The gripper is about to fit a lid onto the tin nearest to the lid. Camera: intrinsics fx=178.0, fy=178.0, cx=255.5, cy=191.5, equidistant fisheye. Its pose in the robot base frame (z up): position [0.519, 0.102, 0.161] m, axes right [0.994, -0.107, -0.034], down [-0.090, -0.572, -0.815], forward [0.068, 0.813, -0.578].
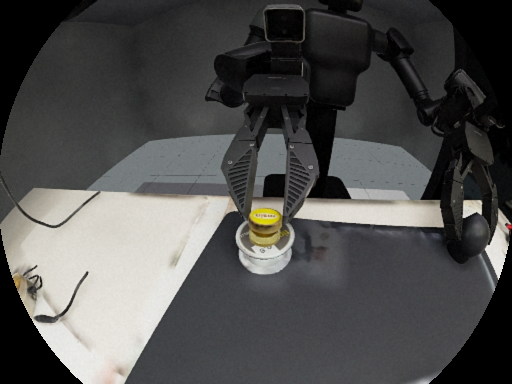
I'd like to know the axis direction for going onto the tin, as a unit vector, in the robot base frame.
[0.00, 0.00, -1.00]
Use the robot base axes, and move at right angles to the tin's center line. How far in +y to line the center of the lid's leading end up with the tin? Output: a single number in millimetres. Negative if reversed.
0.5
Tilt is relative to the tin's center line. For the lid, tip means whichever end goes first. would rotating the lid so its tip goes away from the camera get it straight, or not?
yes
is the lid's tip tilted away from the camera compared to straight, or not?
no
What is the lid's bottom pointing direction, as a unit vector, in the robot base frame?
[-0.06, -0.17, -0.98]
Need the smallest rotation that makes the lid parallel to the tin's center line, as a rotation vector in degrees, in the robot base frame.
[10, -3, 0]
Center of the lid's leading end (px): (265, 223)
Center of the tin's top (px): (264, 227)
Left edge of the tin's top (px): (249, 227)
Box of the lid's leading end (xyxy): [248, 214, 281, 233]
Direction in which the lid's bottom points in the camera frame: [0.00, 0.90, 0.43]
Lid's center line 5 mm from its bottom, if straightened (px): (265, 219)
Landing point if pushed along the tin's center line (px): (265, 227)
